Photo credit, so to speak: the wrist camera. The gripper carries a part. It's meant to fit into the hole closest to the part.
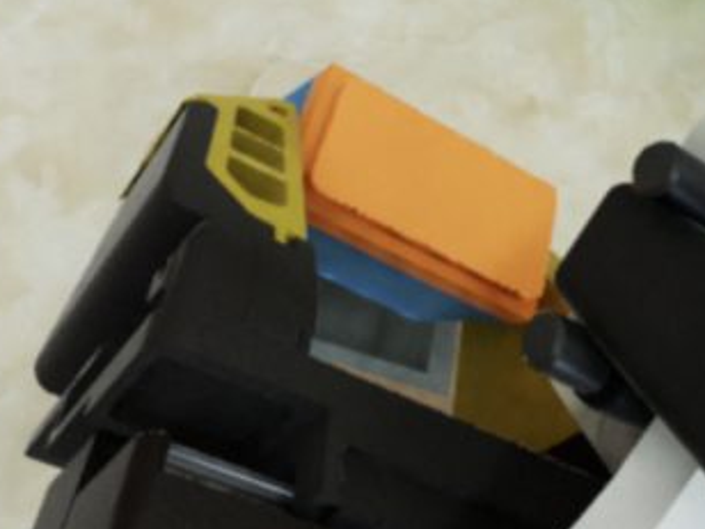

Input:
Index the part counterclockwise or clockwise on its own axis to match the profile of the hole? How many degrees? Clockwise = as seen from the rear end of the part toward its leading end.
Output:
Counterclockwise, 5.9 degrees
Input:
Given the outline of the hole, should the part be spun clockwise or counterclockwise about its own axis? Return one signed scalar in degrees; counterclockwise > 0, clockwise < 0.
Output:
5.9
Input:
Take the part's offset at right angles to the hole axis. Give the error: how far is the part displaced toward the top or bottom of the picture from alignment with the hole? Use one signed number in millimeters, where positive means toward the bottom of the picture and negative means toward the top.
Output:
-13 mm
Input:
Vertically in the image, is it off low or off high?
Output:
High
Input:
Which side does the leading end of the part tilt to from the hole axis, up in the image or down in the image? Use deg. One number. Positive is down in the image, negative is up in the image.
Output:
0.6
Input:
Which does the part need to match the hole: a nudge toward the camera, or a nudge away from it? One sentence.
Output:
It needs a nudge toward the camera.
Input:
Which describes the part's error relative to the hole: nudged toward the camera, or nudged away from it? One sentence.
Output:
It's nudged away from the camera.
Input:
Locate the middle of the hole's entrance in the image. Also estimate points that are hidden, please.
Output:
(334,268)
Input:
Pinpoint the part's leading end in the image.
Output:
(337,217)
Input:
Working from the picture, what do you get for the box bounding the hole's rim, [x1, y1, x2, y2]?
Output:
[195, 161, 447, 373]
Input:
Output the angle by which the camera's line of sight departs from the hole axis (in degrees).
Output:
26.2 degrees
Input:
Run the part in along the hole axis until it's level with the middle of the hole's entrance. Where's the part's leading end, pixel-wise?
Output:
(335,218)
